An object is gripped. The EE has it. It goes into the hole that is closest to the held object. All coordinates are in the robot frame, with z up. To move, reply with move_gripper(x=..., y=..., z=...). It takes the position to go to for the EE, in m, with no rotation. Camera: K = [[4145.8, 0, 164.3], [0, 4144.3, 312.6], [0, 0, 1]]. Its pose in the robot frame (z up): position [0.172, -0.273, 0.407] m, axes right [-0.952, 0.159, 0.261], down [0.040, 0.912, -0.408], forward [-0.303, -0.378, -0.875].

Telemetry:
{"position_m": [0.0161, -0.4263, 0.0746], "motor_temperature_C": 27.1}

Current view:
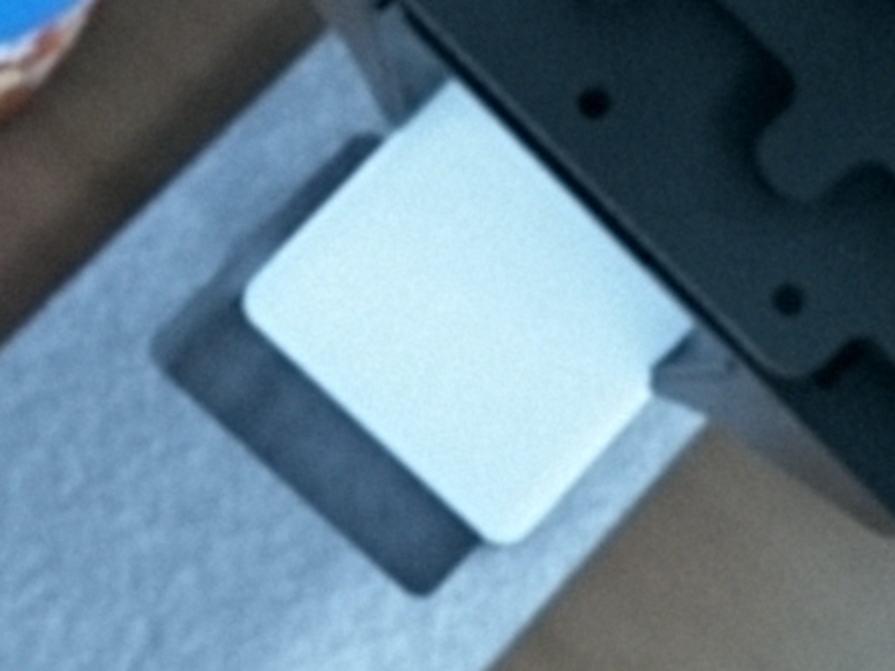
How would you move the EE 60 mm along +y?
move_gripper(x=0.0161, y=-0.3663, z=0.0746)
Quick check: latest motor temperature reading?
27.1 C
